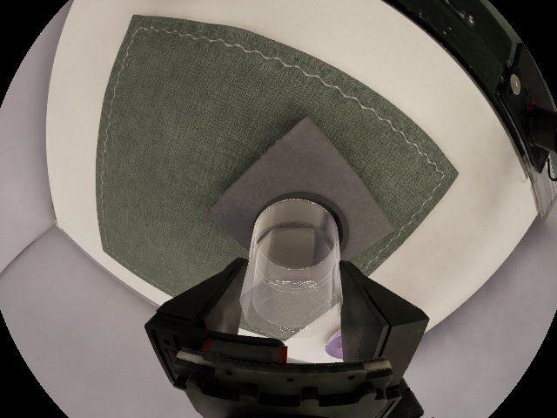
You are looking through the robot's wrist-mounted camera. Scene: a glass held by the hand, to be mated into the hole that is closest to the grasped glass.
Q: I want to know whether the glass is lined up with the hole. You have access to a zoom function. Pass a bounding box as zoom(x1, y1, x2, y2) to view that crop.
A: zoom(210, 160, 390, 340)
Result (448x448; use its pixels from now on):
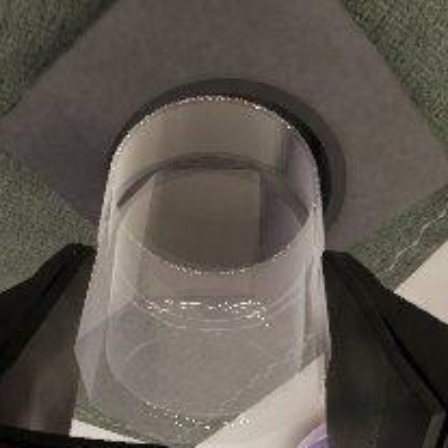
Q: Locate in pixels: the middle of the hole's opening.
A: [226, 191]
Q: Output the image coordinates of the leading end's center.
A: [213, 195]
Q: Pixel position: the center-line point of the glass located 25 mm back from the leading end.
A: [211, 233]
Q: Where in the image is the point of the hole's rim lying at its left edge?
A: [121, 184]
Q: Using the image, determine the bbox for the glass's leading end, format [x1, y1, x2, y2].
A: [109, 96, 319, 274]
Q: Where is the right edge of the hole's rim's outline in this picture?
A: [330, 195]
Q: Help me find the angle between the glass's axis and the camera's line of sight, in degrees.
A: 32.7
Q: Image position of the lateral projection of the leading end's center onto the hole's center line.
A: [226, 196]
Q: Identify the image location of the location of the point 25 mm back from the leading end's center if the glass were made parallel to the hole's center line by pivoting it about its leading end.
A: [210, 237]
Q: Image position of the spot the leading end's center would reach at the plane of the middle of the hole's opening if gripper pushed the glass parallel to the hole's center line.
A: [214, 190]
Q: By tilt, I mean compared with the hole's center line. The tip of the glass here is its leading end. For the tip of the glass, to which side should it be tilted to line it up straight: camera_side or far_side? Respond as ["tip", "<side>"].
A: ["tip", "camera_side"]
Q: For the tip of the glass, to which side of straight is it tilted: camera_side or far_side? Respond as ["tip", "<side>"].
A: ["tip", "far_side"]
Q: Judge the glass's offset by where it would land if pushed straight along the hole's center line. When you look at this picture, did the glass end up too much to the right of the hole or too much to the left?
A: left
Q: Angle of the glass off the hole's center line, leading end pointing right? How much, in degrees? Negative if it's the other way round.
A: -0.9
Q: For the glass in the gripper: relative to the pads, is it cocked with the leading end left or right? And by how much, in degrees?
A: 1.2° right
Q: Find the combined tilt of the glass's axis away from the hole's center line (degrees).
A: 3.3
